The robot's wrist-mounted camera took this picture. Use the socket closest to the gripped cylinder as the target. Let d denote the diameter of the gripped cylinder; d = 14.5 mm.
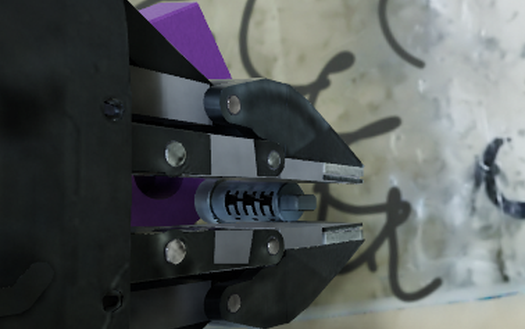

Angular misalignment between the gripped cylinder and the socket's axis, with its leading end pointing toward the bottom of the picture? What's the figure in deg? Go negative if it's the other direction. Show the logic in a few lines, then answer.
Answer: Leading end at (214, 200)
30 mm back along its center line: (304, 202)
If it were straight, that would be at (306, 203)
The difference has a component of 0.7 px toward the top of the picture
At about 3.39 px/mm, that's 0.7 / 3.39 = 0.2 mm
Its rear end leans asin(0.2 / 30) = 0° that way
Answer: 0
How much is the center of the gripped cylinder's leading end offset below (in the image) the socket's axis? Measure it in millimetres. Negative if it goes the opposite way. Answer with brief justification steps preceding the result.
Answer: Leading end at (214, 200), socket at (159, 172)
Gap along the axis ≈ 23.1 mm
Pushed straight in, it lands at (146, 198)
Its miss has a component of 27.0 px toward the bottom of the picture
Scale that way ≈ 3.21 px/mm
Offset = 27.0 / 3.21 = 8.4 mm
Answer: 8.4
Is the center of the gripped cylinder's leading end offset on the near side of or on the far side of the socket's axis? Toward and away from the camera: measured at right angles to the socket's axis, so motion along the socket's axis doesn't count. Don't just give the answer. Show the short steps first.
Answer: Leading end at (214, 200), socket at (159, 172)
Gap along the axis ≈ 23.1 mm
Pushed straight in, it lands at (146, 198)
Its miss has a component of 13.5 px to the near side
Scale that way ≈ 2.97 px/mm
Offset = 13.5 / 2.97 = 4.5 mm
Answer: near side
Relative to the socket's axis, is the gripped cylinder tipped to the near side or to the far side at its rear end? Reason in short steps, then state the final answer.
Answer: If it were straight, the gripped cylinder would be seen about 48° from end-on
It's seen about 46° from end-on
Its rear end leans 48 - 46 = 2° to the near side, so its leading end points to the far side
Answer: near side
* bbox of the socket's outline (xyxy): [133, 144, 183, 199]
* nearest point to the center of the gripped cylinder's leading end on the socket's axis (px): (226, 173)
